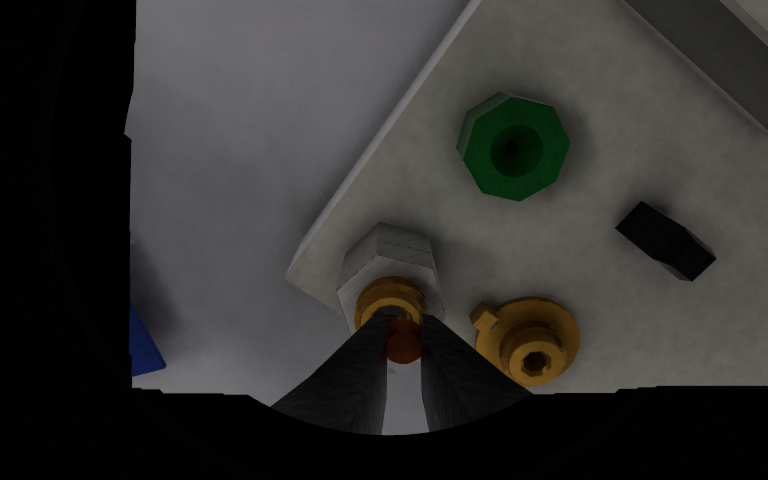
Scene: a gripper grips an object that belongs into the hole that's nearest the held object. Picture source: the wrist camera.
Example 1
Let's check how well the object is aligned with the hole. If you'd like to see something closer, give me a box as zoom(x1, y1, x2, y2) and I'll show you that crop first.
zoom(320, 260, 440, 380)
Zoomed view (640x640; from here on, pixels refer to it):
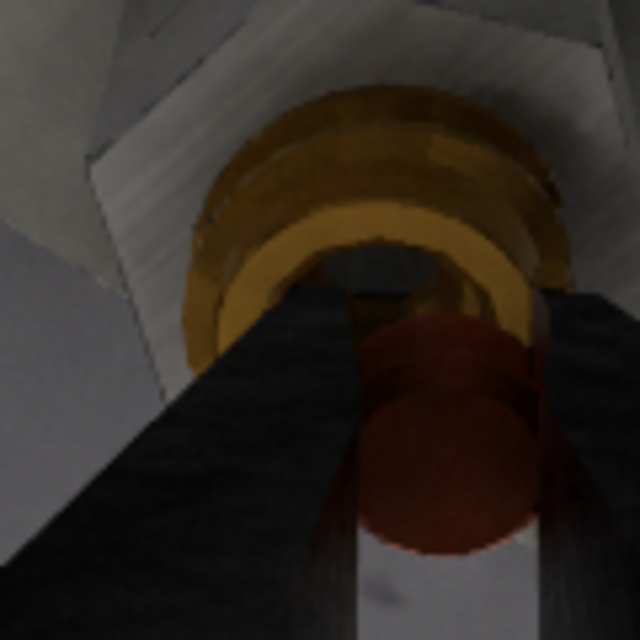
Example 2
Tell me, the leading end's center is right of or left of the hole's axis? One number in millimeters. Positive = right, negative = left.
3
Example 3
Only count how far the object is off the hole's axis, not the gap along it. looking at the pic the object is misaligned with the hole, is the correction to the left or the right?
to the left
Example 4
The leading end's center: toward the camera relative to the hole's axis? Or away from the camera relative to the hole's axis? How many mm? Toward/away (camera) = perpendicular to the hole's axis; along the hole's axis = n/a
toward, 6 mm
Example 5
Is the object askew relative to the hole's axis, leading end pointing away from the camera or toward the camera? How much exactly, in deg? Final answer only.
away, 1 degree
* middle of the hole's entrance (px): [379, 348]
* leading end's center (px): [441, 399]
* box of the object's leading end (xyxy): [329, 300, 554, 495]
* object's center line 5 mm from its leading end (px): [444, 451]
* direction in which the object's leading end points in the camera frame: [0.01, -0.35, 0.94]
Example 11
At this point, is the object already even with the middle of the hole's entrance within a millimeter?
no
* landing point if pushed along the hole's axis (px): [437, 263]
